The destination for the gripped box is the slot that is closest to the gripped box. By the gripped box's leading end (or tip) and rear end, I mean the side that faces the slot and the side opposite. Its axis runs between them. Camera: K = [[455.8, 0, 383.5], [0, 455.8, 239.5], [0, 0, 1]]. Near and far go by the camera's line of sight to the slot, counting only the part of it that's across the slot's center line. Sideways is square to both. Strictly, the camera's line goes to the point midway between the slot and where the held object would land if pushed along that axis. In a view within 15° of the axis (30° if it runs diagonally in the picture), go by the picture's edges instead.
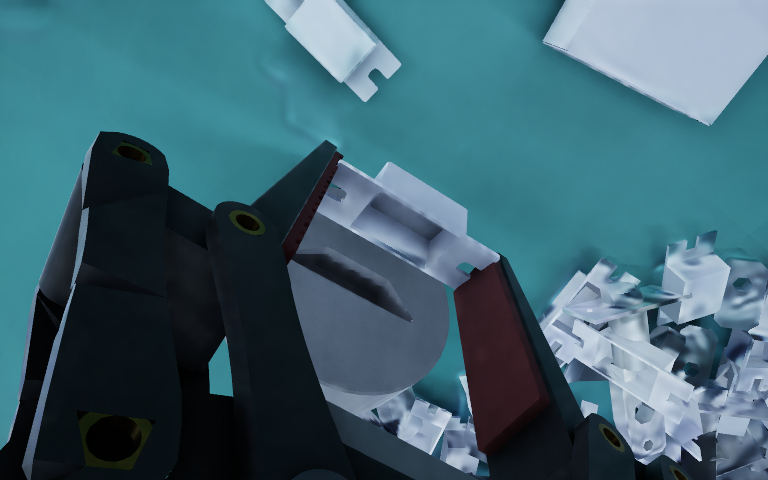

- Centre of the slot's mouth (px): [354, 277]
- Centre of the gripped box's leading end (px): [389, 237]
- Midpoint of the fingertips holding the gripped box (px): [402, 224]
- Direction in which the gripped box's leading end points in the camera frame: [-0.49, 0.54, 0.68]
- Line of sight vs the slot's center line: 42 deg
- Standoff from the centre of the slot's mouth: 36.3 mm
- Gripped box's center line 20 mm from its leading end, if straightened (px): [420, 204]
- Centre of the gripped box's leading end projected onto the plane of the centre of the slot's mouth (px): [345, 285]

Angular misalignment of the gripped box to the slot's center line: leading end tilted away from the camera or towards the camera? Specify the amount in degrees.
Away, 1 deg

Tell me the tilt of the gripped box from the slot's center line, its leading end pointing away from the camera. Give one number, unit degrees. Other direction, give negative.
1

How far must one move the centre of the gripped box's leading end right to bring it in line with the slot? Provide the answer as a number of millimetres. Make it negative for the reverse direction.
0.4

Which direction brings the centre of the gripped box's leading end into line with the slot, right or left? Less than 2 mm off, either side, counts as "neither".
neither

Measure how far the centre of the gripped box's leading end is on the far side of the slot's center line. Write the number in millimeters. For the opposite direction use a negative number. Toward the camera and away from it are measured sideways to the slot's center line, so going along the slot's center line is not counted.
-7.1

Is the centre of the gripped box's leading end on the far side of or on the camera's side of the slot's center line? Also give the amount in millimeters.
Camera's side, 7.1 mm
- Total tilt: 1 deg
